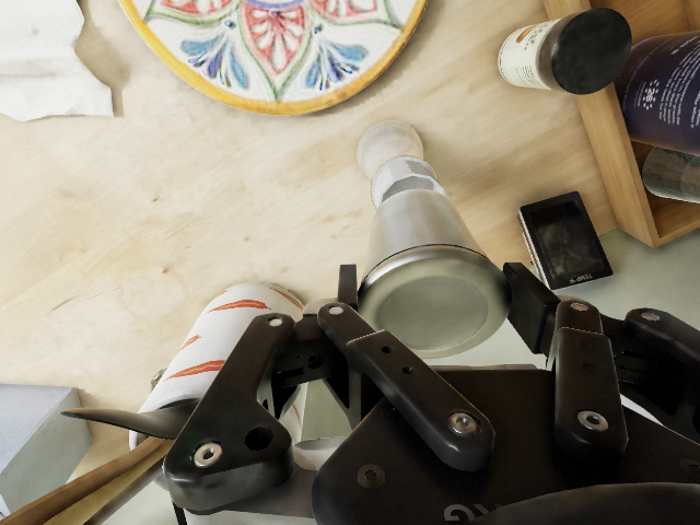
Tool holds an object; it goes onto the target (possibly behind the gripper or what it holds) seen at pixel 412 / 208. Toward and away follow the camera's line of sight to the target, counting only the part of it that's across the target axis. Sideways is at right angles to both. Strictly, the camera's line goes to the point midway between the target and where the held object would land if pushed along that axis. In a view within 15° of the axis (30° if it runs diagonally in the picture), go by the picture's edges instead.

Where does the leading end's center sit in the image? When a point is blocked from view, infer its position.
(414, 227)
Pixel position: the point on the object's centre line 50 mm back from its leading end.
(427, 294)
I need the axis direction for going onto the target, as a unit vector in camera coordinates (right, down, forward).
[0.01, -0.44, 0.90]
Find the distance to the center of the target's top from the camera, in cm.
23.8 cm
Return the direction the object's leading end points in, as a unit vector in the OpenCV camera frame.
[0.01, -0.65, 0.76]
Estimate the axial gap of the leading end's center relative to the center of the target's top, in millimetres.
29 mm
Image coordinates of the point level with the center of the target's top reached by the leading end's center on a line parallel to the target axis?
(407, 210)
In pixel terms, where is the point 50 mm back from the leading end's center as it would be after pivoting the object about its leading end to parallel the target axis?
(431, 270)
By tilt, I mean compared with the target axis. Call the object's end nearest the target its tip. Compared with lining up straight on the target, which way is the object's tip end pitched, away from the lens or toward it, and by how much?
Toward the lens, 13.1°
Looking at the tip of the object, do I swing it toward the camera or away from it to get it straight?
Away
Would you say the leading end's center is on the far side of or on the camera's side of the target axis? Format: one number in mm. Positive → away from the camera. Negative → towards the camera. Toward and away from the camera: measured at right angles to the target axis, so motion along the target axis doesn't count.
0
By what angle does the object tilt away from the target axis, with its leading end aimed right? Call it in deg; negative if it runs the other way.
6.2
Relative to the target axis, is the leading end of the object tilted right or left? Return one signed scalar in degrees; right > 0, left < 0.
6.2
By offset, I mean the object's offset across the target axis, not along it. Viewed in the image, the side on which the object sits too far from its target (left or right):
Left
